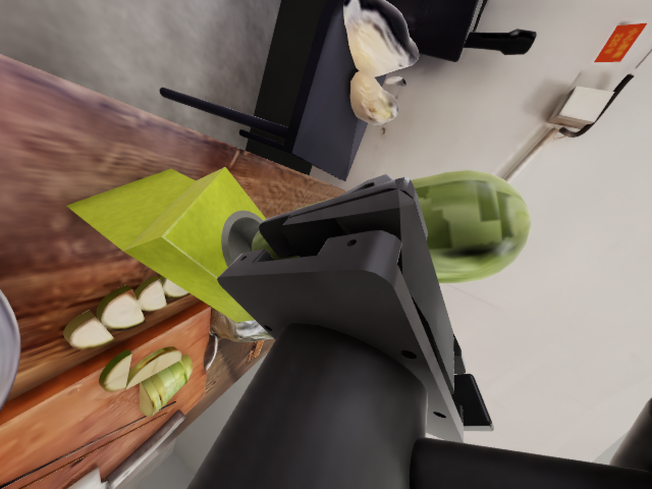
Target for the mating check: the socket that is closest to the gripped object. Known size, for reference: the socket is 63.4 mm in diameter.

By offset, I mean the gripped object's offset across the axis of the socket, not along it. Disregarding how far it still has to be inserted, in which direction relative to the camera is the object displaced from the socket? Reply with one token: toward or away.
away

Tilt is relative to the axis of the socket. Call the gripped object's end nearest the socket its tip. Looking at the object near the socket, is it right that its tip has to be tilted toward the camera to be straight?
Yes

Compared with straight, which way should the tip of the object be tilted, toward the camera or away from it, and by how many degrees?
Toward the camera, 17°

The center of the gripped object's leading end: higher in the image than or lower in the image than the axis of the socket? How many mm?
lower, 3.7 mm

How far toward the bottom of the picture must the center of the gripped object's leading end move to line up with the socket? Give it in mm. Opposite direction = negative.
-3.7

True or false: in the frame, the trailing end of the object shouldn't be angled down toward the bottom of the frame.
True

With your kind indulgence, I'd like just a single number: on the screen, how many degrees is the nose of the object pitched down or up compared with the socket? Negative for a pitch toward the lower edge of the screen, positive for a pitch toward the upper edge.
+5°

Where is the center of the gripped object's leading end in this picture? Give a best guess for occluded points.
(270, 249)

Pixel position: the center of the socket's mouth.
(255, 249)

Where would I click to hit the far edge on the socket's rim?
(273, 244)

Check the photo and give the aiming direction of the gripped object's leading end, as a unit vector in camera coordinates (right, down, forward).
[-0.81, 0.09, 0.58]

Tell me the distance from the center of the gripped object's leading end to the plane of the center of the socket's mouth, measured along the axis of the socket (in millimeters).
8.3 mm

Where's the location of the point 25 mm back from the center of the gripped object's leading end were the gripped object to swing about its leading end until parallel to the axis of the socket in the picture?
(292, 243)
